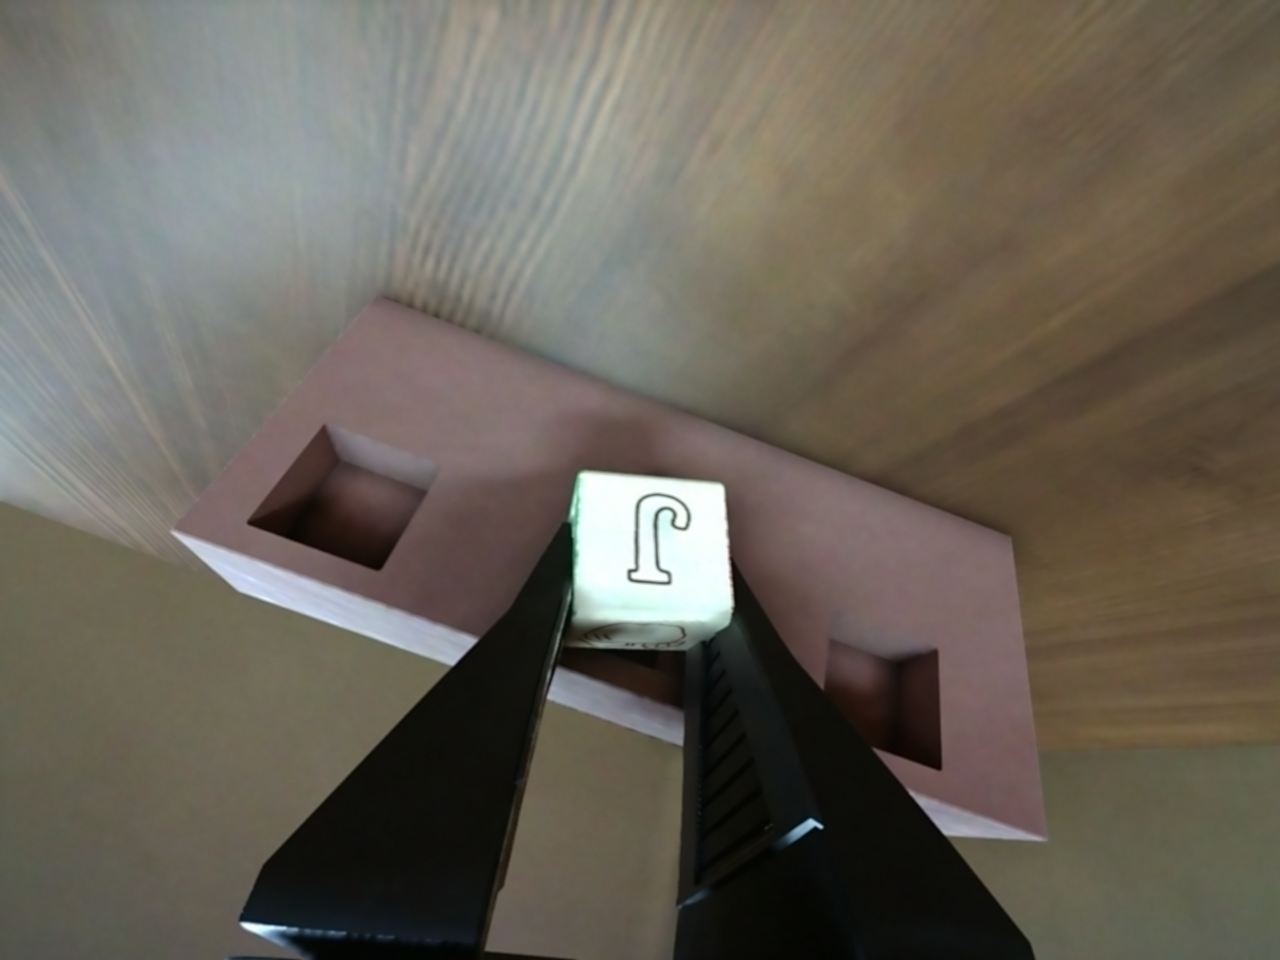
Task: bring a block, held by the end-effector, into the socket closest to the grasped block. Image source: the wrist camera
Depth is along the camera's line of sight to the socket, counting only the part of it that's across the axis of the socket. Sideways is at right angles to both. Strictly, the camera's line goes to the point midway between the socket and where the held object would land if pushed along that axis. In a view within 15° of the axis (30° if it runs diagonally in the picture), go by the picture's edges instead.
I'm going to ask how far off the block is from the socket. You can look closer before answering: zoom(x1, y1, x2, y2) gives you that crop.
zoom(490, 490, 760, 760)
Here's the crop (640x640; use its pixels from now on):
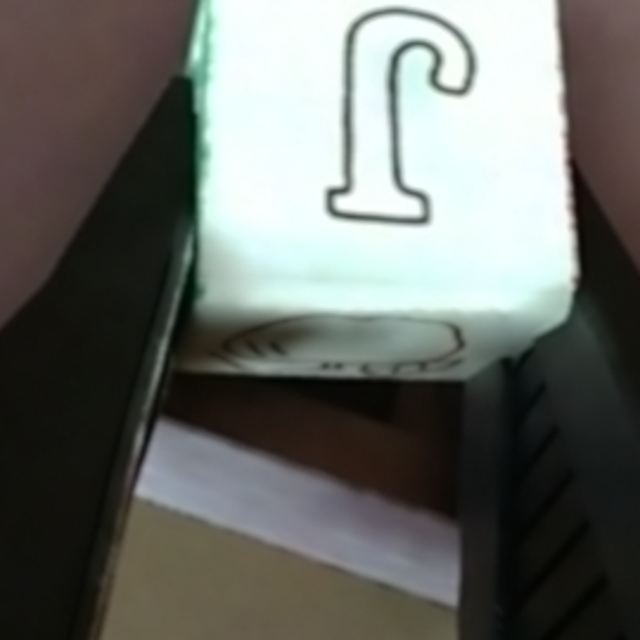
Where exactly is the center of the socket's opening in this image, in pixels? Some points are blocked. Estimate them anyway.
(316, 240)
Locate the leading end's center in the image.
(326, 226)
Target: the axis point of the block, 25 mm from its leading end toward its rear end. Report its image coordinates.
(379, 142)
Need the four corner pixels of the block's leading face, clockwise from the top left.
(183, 78), (466, 99), (479, 383), (164, 373)
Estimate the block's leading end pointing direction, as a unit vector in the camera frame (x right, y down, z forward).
[-0.20, 0.45, 0.87]
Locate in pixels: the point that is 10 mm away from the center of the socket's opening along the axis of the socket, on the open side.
(338, 206)
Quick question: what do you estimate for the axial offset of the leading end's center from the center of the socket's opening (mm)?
4.0 mm
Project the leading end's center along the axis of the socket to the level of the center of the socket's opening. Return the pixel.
(318, 239)
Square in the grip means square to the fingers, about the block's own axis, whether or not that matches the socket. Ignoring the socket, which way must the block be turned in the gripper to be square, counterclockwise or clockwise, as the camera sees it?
It must be turned clockwise in the gripper.
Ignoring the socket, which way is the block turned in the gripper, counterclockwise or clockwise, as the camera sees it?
It's turned counterclockwise in the gripper.
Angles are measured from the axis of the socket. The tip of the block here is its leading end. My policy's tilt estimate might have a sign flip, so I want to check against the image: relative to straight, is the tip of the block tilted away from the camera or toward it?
The tip is tilted away from the camera.
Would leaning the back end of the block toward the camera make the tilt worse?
Yes
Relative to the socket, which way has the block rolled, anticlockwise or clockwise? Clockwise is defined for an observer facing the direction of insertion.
anticlockwise
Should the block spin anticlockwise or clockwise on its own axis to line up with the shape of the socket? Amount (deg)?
clockwise, 17.0 deg
